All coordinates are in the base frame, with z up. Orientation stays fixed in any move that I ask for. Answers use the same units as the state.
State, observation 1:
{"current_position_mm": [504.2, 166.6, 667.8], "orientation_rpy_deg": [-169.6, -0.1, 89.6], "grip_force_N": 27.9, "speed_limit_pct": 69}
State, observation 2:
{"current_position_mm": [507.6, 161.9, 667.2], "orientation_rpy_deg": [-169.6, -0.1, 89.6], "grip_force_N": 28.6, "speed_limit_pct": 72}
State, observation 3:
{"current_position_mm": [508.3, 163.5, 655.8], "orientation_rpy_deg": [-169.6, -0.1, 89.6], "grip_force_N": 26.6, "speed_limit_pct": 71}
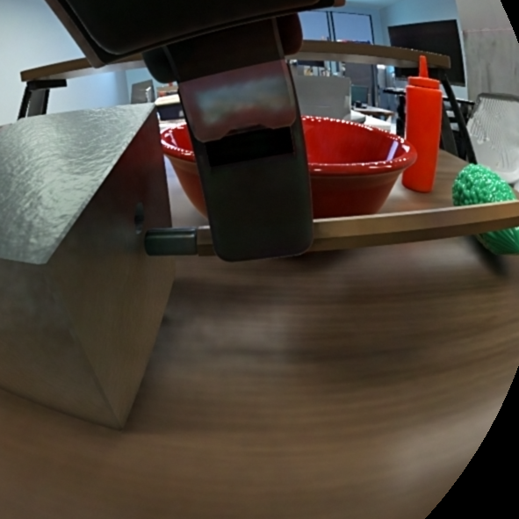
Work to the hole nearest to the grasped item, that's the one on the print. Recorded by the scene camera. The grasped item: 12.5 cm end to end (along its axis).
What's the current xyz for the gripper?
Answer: [508.3, 163.5, 655.8]

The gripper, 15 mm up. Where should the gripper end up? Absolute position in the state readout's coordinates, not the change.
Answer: [508.3, 163.5, 670.8]

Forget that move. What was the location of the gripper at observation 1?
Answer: [504.2, 166.6, 667.8]
